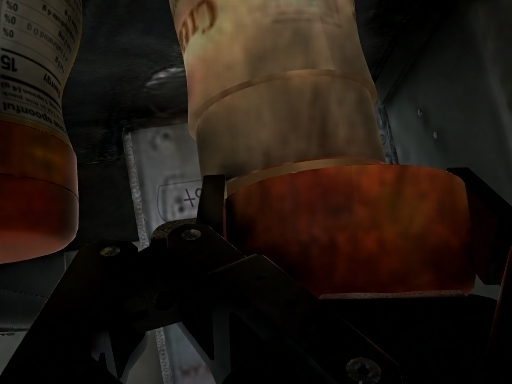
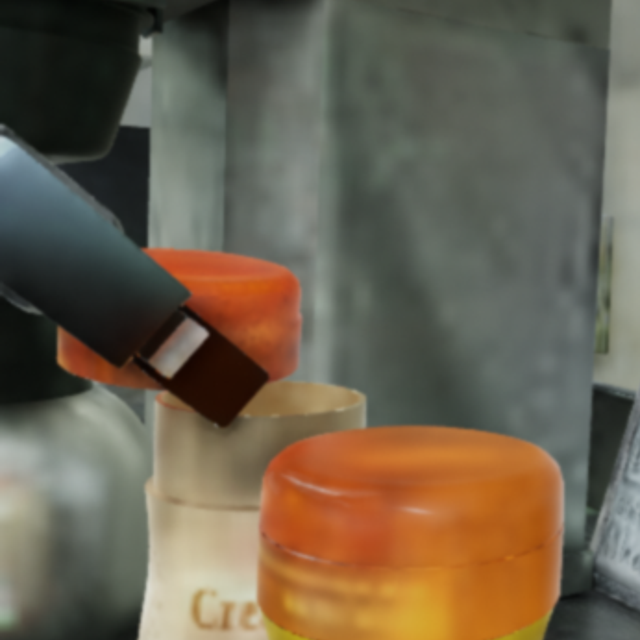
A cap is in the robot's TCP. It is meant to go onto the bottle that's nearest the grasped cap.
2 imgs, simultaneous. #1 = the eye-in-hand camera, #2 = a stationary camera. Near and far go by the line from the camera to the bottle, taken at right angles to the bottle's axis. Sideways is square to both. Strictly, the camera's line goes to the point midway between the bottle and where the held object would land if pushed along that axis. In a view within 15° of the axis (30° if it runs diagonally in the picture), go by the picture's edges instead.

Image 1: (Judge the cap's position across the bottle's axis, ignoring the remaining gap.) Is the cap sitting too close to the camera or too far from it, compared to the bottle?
Too close

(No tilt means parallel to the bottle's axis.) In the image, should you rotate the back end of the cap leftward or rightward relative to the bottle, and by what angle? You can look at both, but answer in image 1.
Rightward, 7°

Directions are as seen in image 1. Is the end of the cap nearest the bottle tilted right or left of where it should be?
right

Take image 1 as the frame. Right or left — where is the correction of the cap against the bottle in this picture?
Left
